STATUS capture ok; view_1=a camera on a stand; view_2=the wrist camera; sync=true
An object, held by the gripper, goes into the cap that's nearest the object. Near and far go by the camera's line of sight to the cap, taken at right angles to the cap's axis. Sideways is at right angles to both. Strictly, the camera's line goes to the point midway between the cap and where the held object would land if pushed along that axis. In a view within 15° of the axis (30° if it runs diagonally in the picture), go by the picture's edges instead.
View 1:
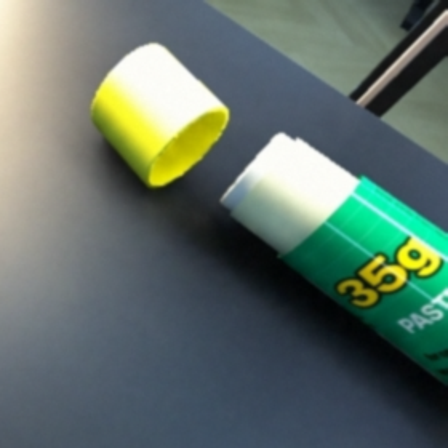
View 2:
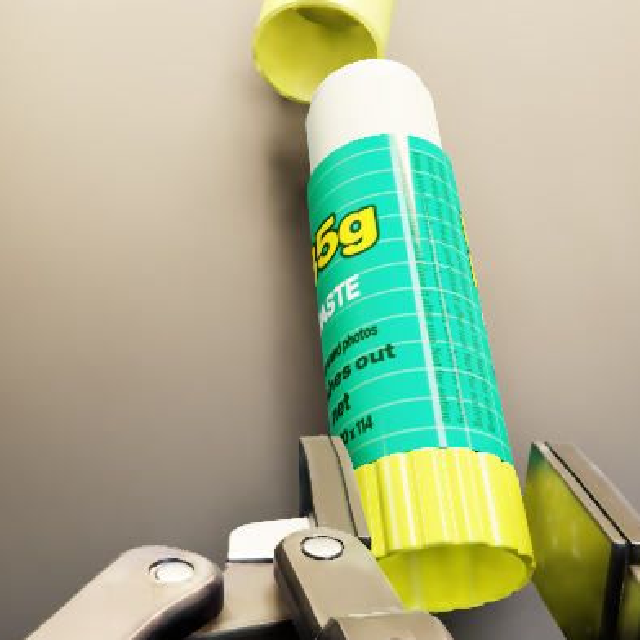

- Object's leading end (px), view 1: (248, 168)
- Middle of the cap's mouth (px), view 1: (186, 150)
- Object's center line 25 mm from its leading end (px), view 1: (318, 219)
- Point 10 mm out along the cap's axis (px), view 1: (208, 173)
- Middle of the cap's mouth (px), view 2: (316, 55)
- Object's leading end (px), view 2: (366, 103)
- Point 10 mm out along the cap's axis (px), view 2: (309, 86)
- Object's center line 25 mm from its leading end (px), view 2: (379, 188)
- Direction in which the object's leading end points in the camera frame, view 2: [-0.01, -0.84, 0.54]
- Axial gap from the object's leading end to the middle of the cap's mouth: 14.4 mm
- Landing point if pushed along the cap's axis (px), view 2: (376, 59)
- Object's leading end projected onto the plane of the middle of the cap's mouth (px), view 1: (216, 136)
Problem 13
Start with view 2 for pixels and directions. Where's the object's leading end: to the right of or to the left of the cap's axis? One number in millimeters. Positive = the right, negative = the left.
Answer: 13.2
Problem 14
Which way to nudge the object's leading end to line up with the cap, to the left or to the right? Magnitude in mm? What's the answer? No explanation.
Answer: 13.2 mm left
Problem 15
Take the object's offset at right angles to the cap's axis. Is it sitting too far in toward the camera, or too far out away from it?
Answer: Too far in toward the camera
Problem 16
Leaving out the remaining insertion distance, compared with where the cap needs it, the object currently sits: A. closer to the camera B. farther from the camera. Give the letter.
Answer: A
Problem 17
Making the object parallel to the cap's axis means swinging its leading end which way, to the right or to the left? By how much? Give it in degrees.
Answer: 14.0° right
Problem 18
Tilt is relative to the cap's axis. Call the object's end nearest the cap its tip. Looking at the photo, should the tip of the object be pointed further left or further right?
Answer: It should be pointed further right.
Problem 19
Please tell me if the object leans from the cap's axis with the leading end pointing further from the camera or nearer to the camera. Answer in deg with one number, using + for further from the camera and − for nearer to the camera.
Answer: 2.0
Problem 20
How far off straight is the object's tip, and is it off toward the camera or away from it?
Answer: 2.0°, away from the camera
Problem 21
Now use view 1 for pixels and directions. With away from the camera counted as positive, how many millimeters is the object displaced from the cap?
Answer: 10.3 mm
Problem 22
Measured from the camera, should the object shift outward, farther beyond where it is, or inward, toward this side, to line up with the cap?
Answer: Inward
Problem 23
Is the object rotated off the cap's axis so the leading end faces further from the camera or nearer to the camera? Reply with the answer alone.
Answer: Nearer
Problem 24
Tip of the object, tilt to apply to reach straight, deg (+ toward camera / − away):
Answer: -11.4°
